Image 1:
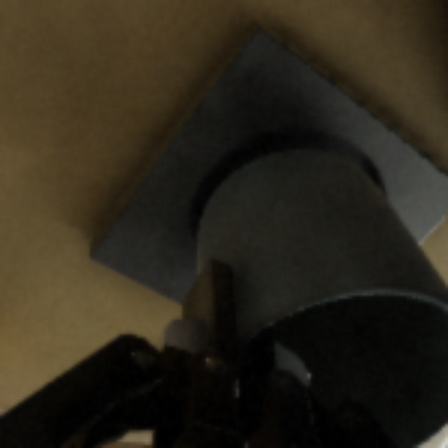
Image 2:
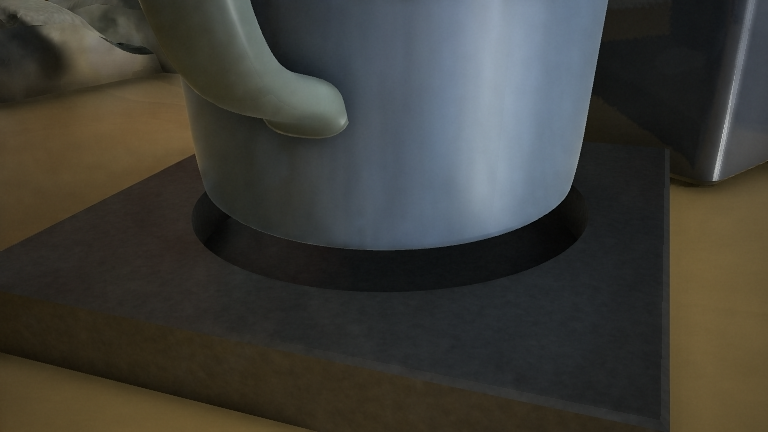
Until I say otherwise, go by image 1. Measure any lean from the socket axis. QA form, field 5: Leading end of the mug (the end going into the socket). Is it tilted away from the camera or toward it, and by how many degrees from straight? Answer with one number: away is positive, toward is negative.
-3°
